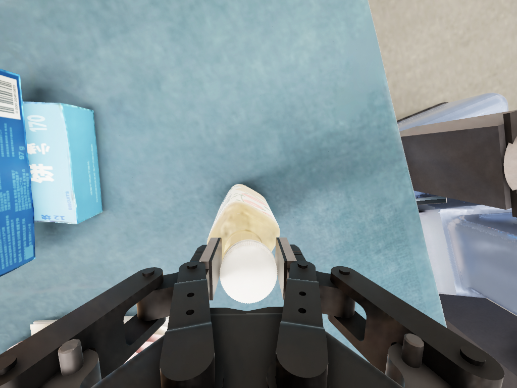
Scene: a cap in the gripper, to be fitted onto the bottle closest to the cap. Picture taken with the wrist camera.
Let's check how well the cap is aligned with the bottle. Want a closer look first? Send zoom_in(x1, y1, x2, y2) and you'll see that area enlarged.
zoom_in(210, 220, 310, 320)
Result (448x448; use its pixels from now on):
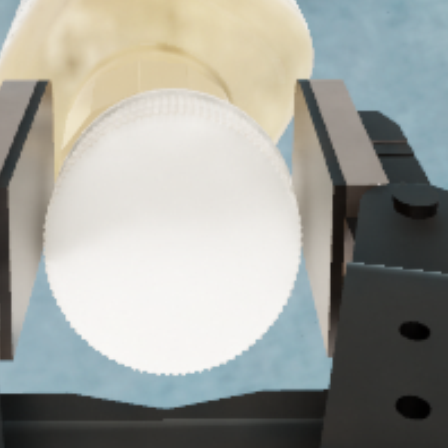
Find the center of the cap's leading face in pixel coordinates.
[173, 210]
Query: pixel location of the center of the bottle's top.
[153, 183]
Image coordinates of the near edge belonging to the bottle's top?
[149, 90]
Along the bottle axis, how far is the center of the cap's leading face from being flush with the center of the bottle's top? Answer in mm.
9.4 mm
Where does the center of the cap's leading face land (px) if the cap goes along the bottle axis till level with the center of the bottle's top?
[172, 183]
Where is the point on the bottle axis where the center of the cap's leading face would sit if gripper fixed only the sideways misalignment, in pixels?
[154, 210]
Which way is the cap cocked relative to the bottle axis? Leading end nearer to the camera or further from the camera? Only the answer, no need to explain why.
Further
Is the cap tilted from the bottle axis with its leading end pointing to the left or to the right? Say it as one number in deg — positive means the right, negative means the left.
1
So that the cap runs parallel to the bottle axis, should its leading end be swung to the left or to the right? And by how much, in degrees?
1° left
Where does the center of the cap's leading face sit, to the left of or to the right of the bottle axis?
Right
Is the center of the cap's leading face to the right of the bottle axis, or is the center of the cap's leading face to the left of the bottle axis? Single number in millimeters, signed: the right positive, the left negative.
3.0
